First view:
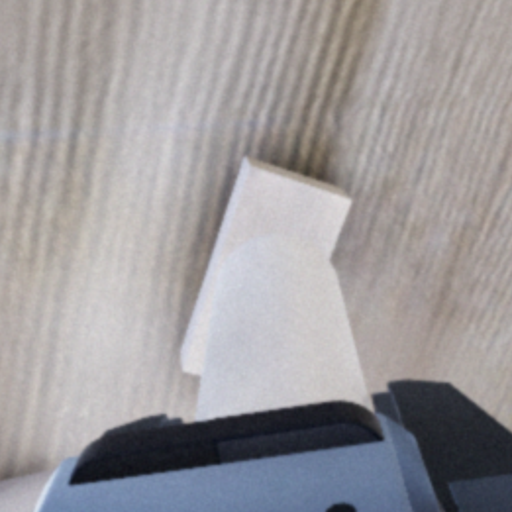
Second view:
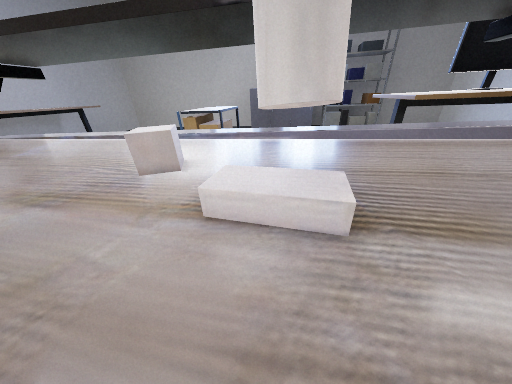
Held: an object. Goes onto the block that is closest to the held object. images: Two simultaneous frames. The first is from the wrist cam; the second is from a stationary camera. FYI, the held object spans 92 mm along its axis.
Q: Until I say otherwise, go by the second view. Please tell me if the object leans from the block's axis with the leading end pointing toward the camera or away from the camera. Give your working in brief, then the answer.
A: Leading end at (298, 105)
20 mm back along its center line: (299, 39)
If it were straight, that would be at (302, 37)
The difference has a component of 1.8 px away from the camera
At about 0.83 px/mm, that's 1.8 / 0.83 = 2.2 mm
Its tail end leans asin(2.2 / 20) = 6° that way, so its leading end points toward the camera
Answer: toward
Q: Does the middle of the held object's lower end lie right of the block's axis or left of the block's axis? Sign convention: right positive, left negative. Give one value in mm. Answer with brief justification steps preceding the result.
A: Leading end at (298, 105), block at (274, 178)
Gap along the axis ≈ 28.9 mm
Pushed straight on, it lands at (294, 177)
Its miss has a component of 19.2 px right
Scale that way ≈ 2.28 px/mm
Offset = 19.2 / 2.28 = 8.4 mm
Answer: 8.4
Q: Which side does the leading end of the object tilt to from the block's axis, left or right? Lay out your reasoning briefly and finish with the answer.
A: Leading end at (298, 105)
20 mm back along its center line: (299, 39)
If it were straight, that would be at (302, 37)
The difference has a component of 2.4 px left
At about 3.15 px/mm, that's 2.4 / 3.15 = 0.8 mm
Its tail end leans asin(0.8 / 20) = 2° that way, so its leading end points right
Answer: right
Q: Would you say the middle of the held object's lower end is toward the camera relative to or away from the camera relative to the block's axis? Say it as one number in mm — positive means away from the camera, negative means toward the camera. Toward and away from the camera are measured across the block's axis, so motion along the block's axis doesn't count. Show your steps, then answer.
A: The second view: leading end at (298, 105), block at (274, 178)
The first view: leading end at (276, 294), block at (263, 289)
Let g be the gap along the axis, d the offset away from the second view's camera, and s the offset to the right in the second view
s ≈ 8.4 mm
In the second view it looks 27.1 mm out along the axis: 0.92 g + 0.4 d - 0.02 s = 27.1
In the first view it looks 2.5 mm across the axis (right is positive): -0.86 d + 0.51 s = 2.5
Solving: g = 28.7 mm, d = 2.1 mm
Answer: 2.1
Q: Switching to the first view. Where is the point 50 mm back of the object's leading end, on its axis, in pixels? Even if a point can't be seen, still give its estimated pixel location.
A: (281, 391)
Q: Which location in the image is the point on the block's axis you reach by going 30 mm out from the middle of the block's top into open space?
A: (278, 330)
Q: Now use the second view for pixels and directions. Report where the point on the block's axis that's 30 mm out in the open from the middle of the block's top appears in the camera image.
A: (275, 103)
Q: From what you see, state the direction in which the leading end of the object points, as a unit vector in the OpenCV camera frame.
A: [0.06, 0.93, 0.36]
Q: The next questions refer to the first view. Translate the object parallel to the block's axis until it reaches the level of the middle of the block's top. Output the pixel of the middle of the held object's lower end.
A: (262, 259)
